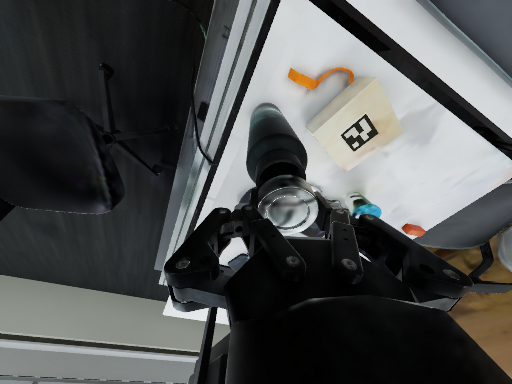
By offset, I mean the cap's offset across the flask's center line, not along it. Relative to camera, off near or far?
Far
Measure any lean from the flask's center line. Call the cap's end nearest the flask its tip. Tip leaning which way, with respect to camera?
Away from the camera.
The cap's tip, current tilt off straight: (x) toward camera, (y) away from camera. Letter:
y
